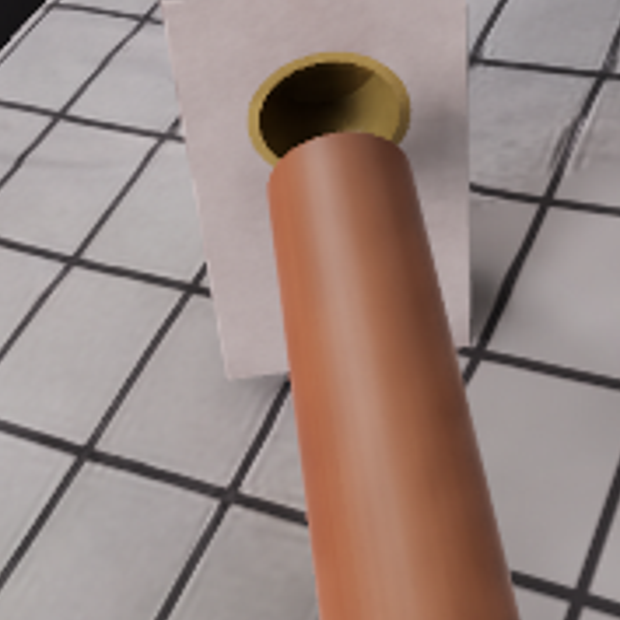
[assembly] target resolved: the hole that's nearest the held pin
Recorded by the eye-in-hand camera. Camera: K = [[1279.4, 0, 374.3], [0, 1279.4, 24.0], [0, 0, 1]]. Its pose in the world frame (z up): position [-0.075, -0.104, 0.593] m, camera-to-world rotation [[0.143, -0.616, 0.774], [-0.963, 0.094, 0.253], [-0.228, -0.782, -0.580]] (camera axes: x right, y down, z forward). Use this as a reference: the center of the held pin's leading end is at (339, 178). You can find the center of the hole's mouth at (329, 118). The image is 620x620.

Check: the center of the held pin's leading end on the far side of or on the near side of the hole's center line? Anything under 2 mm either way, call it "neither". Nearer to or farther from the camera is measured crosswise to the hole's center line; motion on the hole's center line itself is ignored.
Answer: neither
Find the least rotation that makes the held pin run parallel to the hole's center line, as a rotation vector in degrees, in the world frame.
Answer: [-2, 6, 0]
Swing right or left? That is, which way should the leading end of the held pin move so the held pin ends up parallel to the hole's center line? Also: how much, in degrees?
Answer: Right, 1°
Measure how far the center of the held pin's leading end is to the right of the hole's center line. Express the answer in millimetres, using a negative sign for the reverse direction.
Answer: -0.1
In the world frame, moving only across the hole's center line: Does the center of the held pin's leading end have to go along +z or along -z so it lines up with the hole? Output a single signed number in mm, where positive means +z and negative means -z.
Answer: -0.3
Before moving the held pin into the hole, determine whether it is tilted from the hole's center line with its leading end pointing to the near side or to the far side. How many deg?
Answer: Near side, 7°
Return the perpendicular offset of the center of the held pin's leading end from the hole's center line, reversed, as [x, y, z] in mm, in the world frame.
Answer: [0.0, -0.1, -0.3]
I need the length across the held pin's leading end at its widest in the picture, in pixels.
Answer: 146 px
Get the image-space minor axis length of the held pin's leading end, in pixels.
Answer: 97 px
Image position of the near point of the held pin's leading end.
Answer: (330, 128)
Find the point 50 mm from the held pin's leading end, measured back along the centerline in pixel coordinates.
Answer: (385, 430)
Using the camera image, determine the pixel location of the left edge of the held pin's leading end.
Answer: (266, 192)
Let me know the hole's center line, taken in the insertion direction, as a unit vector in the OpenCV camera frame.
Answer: [-0.13, -0.57, 0.81]
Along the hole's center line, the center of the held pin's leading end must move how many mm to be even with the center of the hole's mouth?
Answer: 17.4 mm
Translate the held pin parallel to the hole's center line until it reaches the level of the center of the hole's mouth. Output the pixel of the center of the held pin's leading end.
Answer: (329, 117)
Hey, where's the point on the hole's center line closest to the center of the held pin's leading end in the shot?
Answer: (339, 180)
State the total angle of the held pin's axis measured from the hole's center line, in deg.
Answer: 7°
